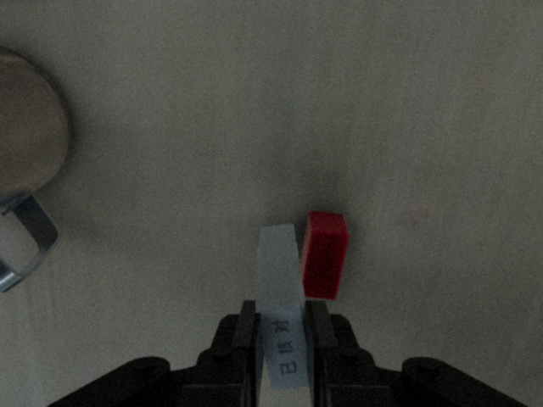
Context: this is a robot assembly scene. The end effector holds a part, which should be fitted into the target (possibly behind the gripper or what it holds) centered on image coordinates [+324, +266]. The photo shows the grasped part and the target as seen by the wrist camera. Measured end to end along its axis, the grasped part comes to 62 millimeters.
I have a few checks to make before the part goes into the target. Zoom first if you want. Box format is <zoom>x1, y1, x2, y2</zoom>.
<zoom>170, 177, 400, 407</zoom>
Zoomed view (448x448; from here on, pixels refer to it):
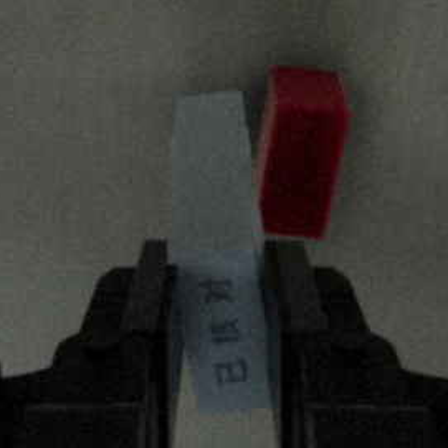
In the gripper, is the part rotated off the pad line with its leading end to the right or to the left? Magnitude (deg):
1° left
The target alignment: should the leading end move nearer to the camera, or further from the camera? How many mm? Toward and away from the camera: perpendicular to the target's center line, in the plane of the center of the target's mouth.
8 mm further
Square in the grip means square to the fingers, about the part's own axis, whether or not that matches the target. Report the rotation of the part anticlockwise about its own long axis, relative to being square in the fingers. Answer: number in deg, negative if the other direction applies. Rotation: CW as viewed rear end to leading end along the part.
+8
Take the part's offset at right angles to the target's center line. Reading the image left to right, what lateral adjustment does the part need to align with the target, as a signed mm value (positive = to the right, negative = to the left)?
+19 mm
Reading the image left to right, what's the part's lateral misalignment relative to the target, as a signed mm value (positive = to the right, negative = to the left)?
-19 mm
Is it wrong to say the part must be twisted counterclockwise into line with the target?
Yes
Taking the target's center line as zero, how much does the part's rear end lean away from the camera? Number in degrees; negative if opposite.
-2
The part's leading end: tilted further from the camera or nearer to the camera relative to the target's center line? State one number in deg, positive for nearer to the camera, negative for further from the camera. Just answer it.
-2
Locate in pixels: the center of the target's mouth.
(300, 174)
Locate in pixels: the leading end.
(219, 159)
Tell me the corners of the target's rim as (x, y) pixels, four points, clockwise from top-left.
(280, 106), (346, 114), (320, 237), (258, 230)
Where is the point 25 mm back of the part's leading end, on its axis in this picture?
(221, 217)
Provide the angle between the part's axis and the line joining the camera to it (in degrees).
29
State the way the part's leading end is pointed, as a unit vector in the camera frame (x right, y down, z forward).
[0.01, -0.37, 0.93]
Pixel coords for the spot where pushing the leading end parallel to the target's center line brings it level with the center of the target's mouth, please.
(219, 153)
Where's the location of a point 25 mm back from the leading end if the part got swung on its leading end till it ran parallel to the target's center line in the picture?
(219, 221)
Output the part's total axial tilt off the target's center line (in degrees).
2
